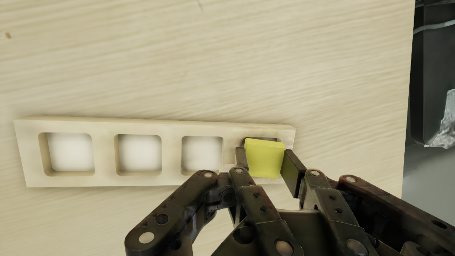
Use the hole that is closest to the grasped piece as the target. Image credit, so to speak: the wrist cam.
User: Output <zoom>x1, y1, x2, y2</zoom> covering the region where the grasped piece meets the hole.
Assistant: <zoom>200, 100, 300, 200</zoom>
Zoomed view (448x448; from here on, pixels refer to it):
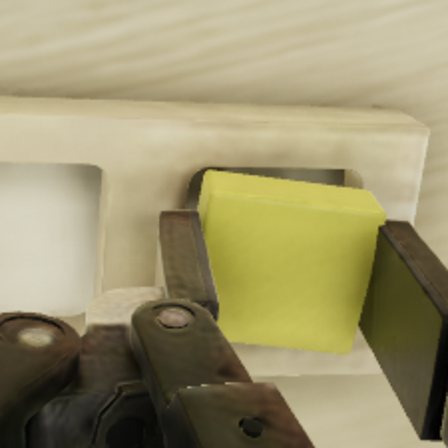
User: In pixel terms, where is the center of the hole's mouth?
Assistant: (268, 254)
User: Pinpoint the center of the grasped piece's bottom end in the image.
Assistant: (272, 249)
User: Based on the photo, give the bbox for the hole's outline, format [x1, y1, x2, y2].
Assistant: [172, 165, 366, 337]
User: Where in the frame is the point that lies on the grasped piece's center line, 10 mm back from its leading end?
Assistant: (282, 274)
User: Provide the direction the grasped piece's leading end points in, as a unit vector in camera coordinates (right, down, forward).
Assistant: [-0.03, -0.32, 0.95]
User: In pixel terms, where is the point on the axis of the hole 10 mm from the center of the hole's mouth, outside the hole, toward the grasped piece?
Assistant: (285, 276)
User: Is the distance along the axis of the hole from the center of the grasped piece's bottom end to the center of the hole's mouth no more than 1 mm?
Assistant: no
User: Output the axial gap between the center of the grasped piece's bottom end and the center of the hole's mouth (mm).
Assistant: 6
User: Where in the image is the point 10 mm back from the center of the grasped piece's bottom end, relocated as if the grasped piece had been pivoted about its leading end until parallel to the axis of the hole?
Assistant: (289, 271)
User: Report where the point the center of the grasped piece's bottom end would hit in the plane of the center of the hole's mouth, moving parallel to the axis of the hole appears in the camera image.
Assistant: (263, 237)
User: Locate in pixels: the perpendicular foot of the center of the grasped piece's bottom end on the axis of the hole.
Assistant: (278, 266)
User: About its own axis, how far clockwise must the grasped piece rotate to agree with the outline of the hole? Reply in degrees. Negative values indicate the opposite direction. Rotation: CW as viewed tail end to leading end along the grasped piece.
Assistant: -4
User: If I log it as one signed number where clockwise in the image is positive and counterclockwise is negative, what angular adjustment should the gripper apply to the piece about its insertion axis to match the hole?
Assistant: -4°
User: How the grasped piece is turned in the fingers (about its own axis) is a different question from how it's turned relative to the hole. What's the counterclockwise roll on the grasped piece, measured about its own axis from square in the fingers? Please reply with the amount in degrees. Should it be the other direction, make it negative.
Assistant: -6
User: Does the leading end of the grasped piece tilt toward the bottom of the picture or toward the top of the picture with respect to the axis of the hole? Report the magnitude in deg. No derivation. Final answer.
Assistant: 3° up
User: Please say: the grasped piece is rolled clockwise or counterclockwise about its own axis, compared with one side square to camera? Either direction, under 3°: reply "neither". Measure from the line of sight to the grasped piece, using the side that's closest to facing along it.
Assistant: clockwise
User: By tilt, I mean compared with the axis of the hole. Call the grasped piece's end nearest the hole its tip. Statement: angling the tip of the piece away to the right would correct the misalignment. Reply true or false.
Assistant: false
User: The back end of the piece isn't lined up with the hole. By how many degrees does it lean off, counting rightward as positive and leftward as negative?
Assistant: -7°
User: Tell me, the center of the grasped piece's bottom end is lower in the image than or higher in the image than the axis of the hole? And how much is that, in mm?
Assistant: 4 mm higher
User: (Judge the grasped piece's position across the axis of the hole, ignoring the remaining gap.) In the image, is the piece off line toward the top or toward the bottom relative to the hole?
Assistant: Toward the top
